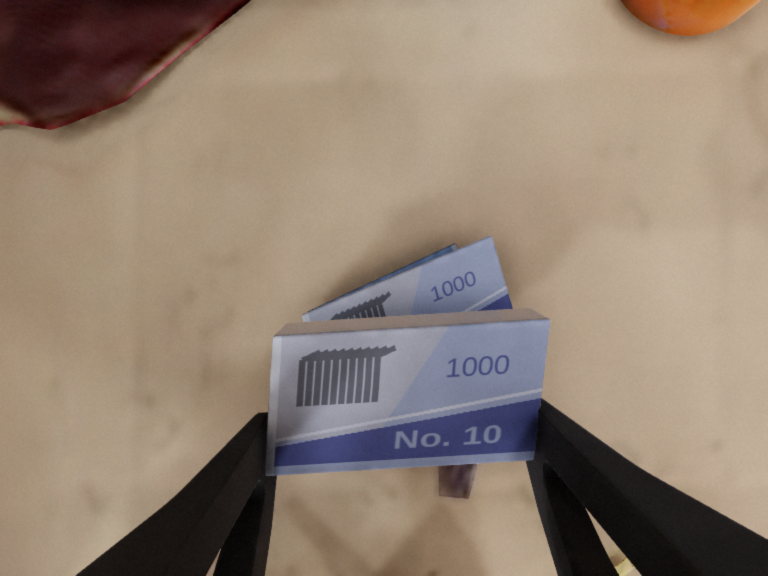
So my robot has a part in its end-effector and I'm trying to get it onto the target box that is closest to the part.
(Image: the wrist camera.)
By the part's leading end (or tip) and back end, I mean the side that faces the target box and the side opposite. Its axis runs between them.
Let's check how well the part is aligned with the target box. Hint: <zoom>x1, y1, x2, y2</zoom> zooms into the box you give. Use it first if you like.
<zoom>150, 126, 600, 576</zoom>
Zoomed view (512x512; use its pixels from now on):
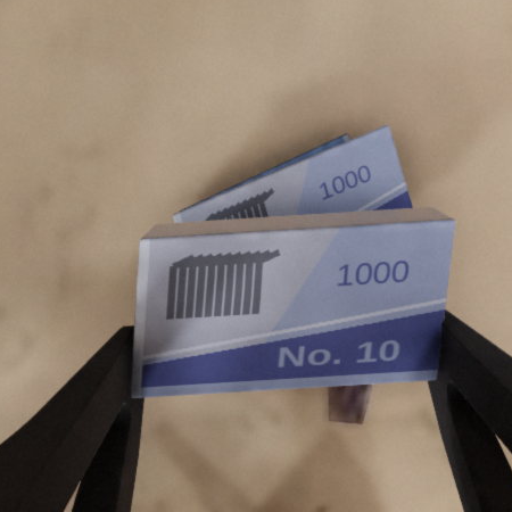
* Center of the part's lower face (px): (286, 287)
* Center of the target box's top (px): (295, 230)
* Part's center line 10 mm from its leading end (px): (288, 305)
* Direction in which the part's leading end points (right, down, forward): [-0.01, -0.14, 0.99]
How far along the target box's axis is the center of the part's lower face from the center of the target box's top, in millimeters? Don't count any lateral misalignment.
Unclear from nearly end-on: roughly 10 to 24 mm. A side view would settle it.
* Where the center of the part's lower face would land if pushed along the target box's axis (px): (284, 273)
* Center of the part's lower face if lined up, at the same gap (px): (298, 237)
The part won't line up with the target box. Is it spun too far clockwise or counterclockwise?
It's spun 19° too far clockwise.
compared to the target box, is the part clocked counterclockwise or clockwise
clockwise
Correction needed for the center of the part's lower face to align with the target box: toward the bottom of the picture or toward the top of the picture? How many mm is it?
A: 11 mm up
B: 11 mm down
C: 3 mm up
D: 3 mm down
A
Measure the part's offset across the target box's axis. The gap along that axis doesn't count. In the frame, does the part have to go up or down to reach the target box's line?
It has to go up in the frame.
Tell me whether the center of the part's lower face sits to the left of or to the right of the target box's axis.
Left
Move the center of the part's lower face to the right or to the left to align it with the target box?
Right
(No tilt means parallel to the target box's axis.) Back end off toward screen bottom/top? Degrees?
Toward screen bottom, 9°
